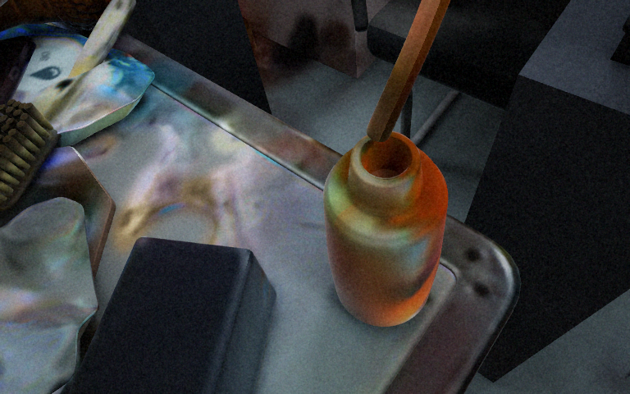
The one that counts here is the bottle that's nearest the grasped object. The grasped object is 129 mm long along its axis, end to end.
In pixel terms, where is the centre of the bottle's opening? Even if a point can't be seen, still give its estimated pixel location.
(385, 156)
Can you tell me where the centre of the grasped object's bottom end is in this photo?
(377, 135)
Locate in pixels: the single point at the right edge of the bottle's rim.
(411, 156)
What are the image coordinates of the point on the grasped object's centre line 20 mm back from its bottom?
(397, 75)
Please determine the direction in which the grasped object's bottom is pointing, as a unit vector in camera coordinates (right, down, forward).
[-0.14, 0.62, 0.77]
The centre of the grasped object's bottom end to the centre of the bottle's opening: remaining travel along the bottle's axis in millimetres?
7 mm
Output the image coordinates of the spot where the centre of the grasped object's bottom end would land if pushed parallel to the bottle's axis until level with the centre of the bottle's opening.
(377, 150)
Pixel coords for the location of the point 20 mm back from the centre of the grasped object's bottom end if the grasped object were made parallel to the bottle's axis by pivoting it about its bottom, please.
(377, 82)
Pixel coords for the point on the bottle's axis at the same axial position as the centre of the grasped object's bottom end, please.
(385, 141)
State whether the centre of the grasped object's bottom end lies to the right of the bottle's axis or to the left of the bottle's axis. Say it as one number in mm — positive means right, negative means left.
-2
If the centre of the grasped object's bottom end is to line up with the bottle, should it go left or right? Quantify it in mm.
Right, 2 mm
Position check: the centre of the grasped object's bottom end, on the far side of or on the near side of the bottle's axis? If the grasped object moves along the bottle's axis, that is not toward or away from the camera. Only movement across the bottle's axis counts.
Far side
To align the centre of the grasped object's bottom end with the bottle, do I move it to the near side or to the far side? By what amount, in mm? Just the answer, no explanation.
Near side, 2 mm
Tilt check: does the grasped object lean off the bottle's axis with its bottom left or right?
Left
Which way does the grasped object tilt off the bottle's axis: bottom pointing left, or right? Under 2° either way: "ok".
Left
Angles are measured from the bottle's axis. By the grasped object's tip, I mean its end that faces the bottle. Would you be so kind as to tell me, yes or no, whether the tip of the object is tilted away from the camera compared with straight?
No
